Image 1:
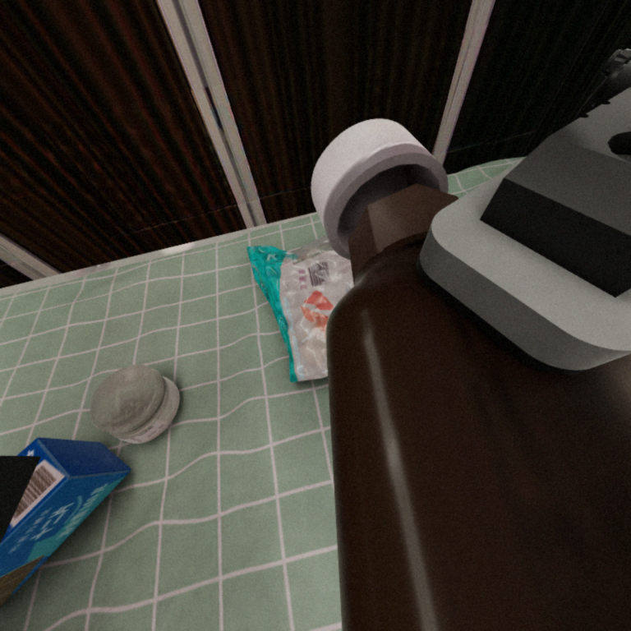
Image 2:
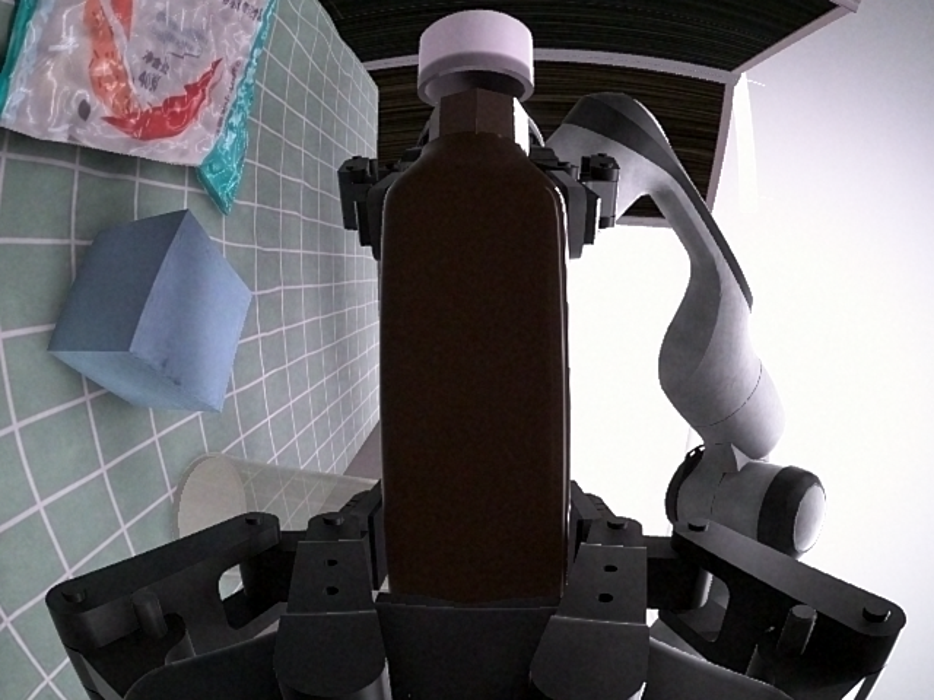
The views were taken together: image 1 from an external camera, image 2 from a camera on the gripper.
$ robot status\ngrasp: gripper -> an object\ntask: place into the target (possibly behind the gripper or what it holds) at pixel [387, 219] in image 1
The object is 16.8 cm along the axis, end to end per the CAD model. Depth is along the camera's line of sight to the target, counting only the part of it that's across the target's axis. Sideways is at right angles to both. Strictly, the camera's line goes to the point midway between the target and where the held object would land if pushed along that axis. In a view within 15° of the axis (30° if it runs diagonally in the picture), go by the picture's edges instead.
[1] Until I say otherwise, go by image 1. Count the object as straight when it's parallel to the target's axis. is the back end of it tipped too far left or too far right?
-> left
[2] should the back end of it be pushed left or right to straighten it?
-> right
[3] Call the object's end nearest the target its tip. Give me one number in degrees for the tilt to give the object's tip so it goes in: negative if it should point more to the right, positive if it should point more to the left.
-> +11°
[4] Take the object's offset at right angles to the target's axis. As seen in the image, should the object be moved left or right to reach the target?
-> Left
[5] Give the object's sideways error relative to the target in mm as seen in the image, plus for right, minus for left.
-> +0.9 mm
